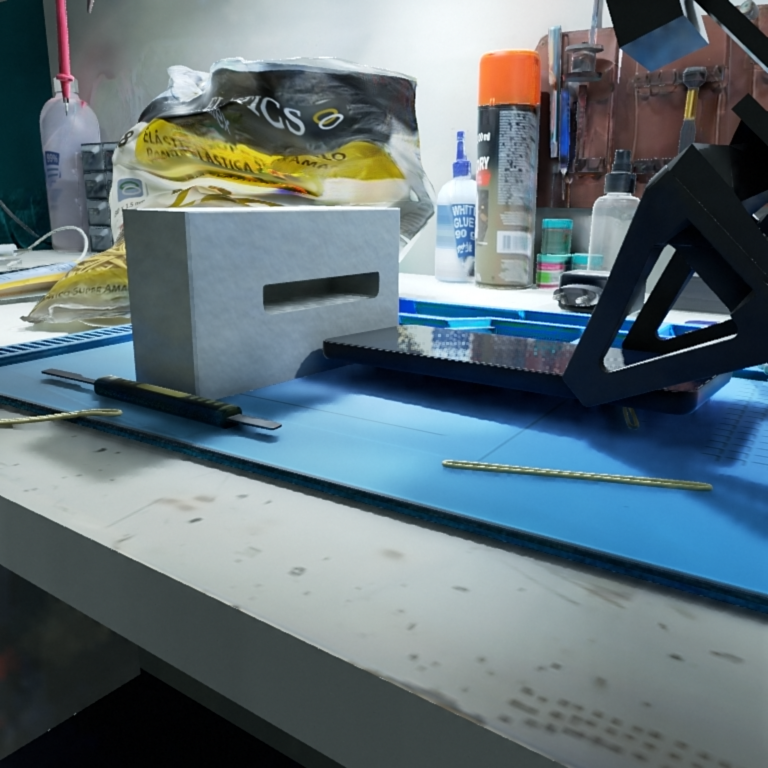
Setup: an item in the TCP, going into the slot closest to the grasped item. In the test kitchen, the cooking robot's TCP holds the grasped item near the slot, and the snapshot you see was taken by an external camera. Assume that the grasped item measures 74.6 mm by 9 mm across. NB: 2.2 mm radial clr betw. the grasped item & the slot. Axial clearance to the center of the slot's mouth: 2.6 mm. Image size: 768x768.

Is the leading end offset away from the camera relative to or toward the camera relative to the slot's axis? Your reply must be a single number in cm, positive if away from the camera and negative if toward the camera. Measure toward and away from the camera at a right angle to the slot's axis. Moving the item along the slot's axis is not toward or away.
2.9
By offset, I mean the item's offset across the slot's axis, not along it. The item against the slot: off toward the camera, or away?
away
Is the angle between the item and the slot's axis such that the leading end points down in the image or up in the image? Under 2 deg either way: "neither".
neither
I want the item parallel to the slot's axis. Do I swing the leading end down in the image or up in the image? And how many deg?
up, 1 deg
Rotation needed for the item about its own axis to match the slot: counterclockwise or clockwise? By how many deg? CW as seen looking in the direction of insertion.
counterclockwise, 2 deg
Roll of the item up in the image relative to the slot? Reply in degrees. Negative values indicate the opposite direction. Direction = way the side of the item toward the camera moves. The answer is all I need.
2
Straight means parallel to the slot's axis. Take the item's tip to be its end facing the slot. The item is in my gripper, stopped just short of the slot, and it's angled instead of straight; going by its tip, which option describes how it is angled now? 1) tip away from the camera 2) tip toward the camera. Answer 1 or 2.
2
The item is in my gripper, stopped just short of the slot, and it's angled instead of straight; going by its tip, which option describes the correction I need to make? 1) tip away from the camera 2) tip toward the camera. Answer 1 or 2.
1
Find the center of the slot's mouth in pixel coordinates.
(326,291)
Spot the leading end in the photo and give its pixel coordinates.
(363,339)
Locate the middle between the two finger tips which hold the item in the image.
(605,373)
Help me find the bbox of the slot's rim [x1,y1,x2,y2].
[263, 271, 379, 314]
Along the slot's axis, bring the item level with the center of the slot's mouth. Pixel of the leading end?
(360,338)
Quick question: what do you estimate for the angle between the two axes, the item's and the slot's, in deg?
3 deg
